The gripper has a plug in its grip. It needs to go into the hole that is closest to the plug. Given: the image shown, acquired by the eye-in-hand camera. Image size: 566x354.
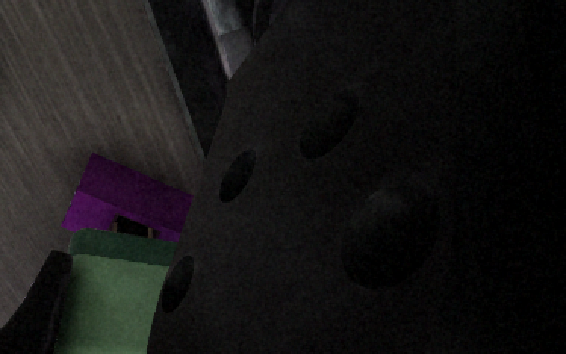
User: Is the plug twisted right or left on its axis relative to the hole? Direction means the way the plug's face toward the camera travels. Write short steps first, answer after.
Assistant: Across its leading end, its midline runs from (112, 227) to (150, 233)
Matched to the hole, that would run from (113, 224) to (149, 236)
So it's rolled about 13° left
Answer: left
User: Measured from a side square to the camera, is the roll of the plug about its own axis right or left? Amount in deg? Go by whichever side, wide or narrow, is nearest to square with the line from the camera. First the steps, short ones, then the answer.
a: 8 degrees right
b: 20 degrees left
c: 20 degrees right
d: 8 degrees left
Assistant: Across its leading end, its midline runs from (112, 227) to (150, 233)
Square to the camera, that would run from (111, 229) to (150, 231)
So it's rolled about 8° right
Answer: a
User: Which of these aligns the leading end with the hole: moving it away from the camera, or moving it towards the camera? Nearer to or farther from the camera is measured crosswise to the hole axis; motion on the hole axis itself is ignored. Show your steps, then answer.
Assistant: Leading end at (131, 230), hole at (134, 230)
Gap along the axis ≈ 6.8 mm
Pushed straight in, it lands at (133, 218)
Its miss has a component of 11.6 px towards the camera
Scale that way ≈ 2.03 px/mm
Offset = 11.6 / 2.03 = 5.7 mm
Answer: away
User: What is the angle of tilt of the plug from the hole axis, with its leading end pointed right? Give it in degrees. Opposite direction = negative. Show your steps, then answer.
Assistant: Leading end at (131, 230)
30 mm back along its center line: (128, 295)
If it were straight, that would be at (117, 295)
The difference has a component of 11.3 px right
At about 3.29 px/mm, that's 11.3 / 3.29 = 3.4 mm
Its tail end leans asin(3.4 / 30) = 7° that way, so its leading end points left
Answer: -7
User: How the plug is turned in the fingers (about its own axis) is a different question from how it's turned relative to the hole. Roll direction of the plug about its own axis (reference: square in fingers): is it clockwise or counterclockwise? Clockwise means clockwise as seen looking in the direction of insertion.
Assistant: counterclockwise
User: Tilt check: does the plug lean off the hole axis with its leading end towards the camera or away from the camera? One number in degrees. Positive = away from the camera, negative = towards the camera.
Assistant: 2
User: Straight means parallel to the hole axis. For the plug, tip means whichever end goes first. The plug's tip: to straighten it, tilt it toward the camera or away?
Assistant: Toward, by 2°.
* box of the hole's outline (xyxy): [110, 215, 157, 246]
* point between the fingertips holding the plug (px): (124, 315)
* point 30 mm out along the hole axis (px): (121, 291)
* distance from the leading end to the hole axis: 5.8 mm
